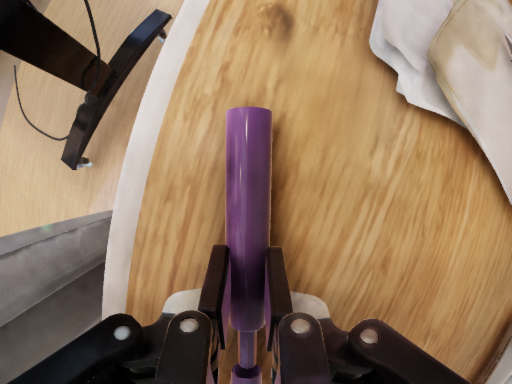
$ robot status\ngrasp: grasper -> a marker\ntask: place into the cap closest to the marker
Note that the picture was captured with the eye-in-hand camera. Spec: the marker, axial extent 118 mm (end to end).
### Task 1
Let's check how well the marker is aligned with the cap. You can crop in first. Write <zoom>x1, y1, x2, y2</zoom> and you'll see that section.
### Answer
<zoom>200, 284, 300, 384</zoom>
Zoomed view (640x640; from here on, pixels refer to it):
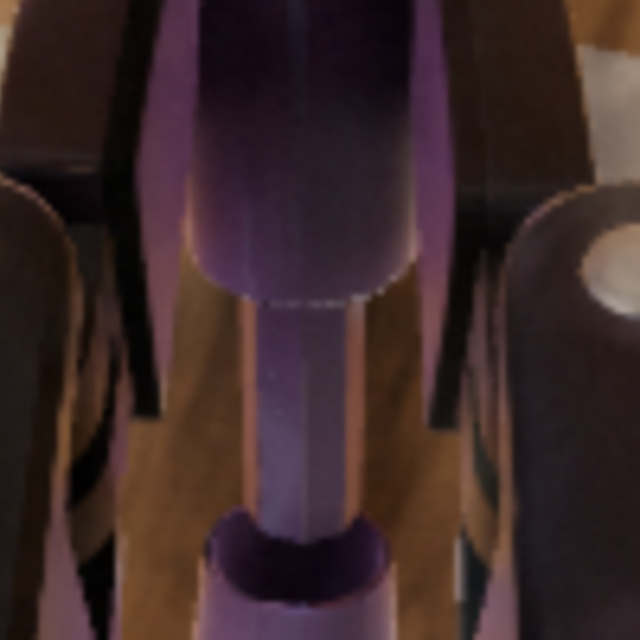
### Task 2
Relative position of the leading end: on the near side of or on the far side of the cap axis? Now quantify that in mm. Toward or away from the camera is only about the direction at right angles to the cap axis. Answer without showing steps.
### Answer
Far side, 2.0 mm
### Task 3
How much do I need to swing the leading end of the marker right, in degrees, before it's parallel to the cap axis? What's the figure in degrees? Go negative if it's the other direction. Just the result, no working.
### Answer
-1
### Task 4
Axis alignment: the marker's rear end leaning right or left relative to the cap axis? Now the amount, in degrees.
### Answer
Left, 1°
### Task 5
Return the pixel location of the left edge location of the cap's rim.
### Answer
(211, 546)
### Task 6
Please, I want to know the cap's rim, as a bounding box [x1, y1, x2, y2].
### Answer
[212, 497, 381, 605]
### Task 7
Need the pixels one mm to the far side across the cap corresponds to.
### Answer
8.1
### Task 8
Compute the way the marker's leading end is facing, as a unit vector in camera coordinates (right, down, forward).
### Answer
[-0.01, 1.00, 0.08]
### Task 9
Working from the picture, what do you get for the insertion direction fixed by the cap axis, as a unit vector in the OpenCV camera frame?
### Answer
[-0.03, 1.00, 0.07]
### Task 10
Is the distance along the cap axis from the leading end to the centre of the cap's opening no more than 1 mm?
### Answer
No
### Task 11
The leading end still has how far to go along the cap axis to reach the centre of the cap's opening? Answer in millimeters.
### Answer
3.2 mm
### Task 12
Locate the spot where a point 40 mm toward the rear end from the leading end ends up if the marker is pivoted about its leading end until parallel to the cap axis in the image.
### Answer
(314, 81)
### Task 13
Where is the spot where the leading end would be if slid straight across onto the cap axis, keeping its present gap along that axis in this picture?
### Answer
(298, 521)
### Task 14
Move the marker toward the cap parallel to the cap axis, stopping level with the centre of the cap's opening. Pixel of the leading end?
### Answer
(302, 533)
